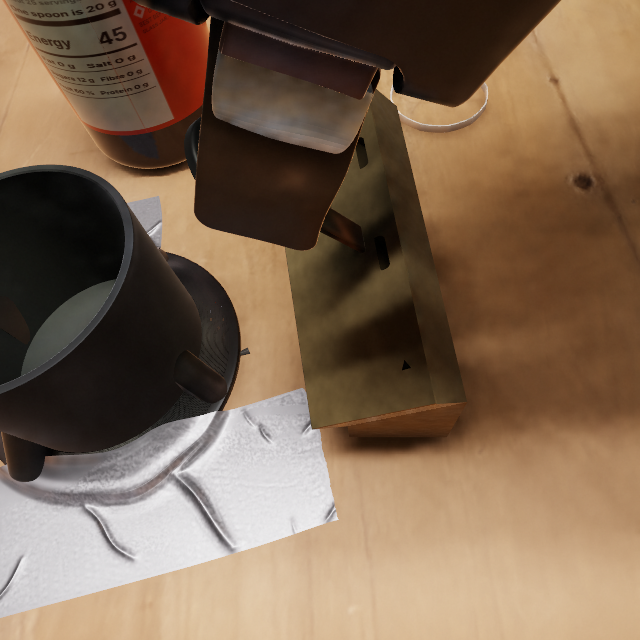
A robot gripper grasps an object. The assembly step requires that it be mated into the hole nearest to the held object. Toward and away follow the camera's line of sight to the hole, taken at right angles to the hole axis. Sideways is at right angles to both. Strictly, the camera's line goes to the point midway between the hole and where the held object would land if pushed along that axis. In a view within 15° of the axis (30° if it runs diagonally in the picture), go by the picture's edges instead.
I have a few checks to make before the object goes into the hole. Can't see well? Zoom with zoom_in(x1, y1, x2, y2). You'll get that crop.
zoom_in(300, 190, 410, 300)
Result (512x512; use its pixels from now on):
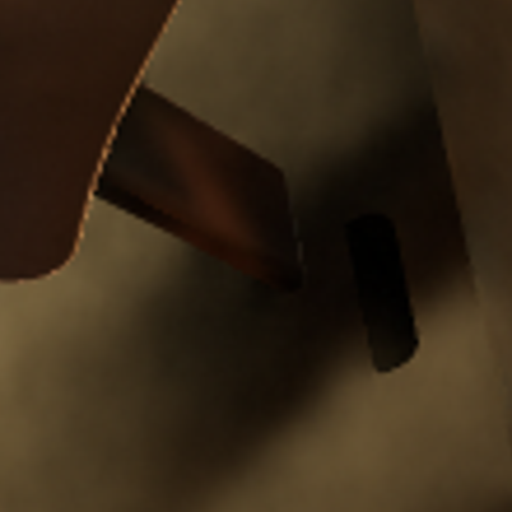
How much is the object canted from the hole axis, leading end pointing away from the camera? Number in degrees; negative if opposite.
2
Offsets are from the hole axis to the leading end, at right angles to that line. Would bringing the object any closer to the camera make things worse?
No
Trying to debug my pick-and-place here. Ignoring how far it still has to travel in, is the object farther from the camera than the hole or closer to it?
Farther
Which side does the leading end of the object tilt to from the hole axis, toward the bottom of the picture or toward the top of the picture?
Down
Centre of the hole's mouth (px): [382, 289]
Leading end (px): [290, 231]
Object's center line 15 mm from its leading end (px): [140, 146]
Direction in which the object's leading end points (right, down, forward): [0.60, 0.17, 0.78]
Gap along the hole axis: 7.8 mm
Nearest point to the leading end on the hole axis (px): [307, 260]
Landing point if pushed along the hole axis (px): [365, 261]
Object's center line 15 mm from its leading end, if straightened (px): [125, 165]
